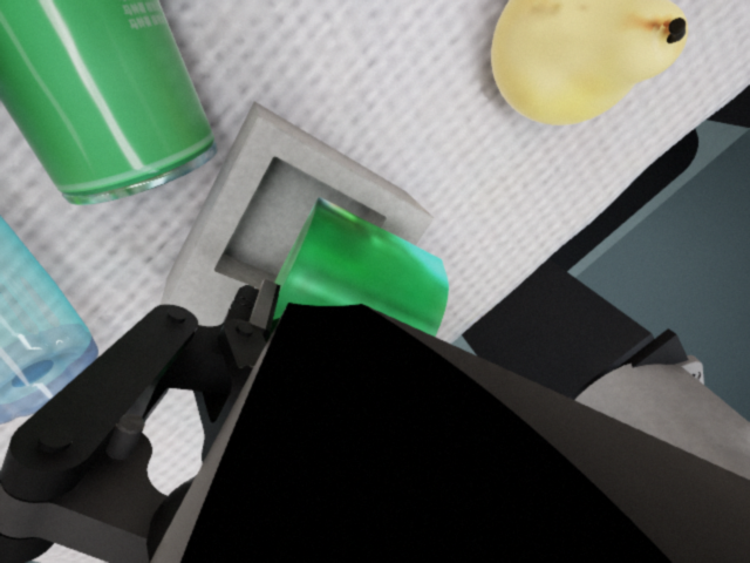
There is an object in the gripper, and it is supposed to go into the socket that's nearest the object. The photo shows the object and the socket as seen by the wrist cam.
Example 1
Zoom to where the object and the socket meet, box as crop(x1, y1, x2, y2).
crop(100, 70, 490, 460)
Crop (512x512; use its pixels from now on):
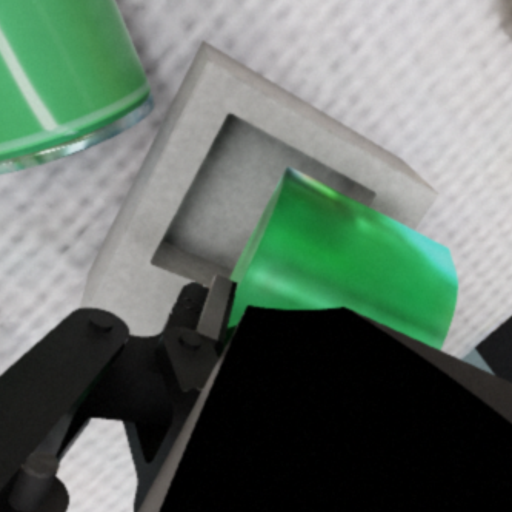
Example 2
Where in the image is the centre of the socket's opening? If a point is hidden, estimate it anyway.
[266, 227]
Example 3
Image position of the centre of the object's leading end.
[328, 280]
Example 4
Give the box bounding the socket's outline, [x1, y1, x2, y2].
[149, 111, 377, 321]
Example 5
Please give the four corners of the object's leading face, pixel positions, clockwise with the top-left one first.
[287, 165], [450, 249], [362, 373], [212, 310]
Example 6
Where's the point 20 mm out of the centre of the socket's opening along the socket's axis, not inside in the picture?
[273, 250]
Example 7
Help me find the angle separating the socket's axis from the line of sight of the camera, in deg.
24.8°
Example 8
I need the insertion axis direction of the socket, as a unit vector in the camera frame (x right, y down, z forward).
[-0.27, -0.47, 0.84]
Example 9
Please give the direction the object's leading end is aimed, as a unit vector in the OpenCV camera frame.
[-0.03, -0.51, 0.86]
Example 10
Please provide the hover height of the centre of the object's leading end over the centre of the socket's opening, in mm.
29 mm
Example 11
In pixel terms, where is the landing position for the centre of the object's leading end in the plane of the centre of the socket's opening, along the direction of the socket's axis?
[312, 245]
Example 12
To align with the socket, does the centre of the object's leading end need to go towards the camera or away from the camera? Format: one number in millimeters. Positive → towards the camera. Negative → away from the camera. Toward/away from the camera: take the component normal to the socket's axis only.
14
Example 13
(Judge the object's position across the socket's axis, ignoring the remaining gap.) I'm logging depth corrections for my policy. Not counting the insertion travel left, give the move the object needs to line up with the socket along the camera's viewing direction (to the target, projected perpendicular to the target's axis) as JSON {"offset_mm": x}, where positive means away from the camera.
{"offset_mm": -14}
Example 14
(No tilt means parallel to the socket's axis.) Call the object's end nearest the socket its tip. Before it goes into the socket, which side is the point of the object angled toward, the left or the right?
It's angled toward the right.
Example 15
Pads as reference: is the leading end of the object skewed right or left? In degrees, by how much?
right, 0.1°
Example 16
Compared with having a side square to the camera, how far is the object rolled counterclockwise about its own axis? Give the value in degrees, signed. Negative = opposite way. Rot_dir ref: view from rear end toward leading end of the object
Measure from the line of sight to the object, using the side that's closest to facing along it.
-25.7
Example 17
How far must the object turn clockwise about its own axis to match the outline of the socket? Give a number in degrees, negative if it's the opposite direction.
4.1
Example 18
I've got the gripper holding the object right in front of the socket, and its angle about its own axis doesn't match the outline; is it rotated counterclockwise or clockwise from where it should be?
It's rotated 4.1° counterclockwise from where it should be.
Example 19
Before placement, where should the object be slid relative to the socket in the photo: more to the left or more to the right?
It should be slid more to the left.
